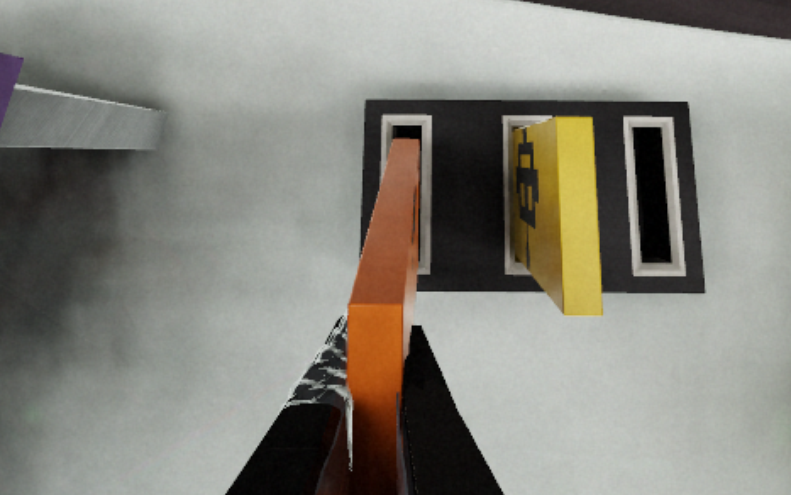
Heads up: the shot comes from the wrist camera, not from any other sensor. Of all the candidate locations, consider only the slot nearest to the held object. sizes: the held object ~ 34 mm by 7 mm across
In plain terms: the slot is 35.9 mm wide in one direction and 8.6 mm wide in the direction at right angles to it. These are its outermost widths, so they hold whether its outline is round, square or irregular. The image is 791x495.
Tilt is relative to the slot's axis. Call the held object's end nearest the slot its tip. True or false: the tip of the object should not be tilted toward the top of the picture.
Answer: True
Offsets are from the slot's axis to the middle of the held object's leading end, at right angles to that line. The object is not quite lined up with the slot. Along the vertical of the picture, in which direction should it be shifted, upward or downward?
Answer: Upward
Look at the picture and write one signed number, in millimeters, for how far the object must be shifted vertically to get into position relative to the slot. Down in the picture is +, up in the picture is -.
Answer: -2.6 mm
